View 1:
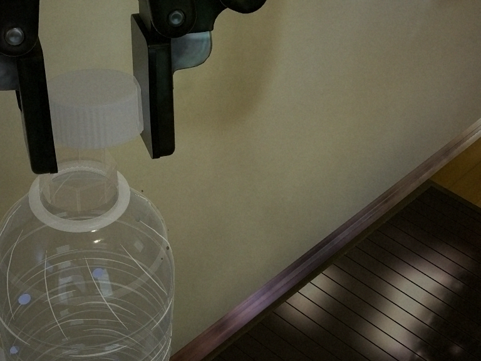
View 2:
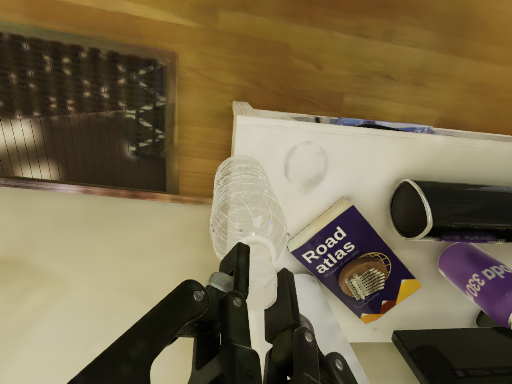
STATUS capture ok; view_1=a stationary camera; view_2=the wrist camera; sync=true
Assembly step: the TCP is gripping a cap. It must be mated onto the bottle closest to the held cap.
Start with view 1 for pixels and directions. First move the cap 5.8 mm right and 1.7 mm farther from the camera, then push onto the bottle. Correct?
No. That move goes the wrong way. Tilt the cap's back end 14.6° closer to the camera, pivoting on its leading end. Shift the cap 5.8 mm left and 1.7 mm farther from the camera. Then push it straight on.
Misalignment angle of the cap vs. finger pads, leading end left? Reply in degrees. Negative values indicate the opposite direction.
0.6
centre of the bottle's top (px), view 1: [77, 164]
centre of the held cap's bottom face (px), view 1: [95, 127]
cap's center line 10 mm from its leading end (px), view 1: [92, 96]
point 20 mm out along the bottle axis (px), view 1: [74, 114]
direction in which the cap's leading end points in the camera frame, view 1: [-0.01, 0.87, 0.49]
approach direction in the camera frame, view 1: [-0.09, 0.72, 0.68]
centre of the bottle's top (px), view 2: [254, 267]
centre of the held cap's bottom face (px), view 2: [252, 277]
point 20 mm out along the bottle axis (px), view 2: [258, 288]
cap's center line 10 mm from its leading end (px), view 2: [251, 291]
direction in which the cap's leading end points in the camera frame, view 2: [0.06, -0.54, 0.84]
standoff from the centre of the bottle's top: 16.0 mm
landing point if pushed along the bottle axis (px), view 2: [250, 261]
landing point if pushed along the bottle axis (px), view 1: [97, 167]
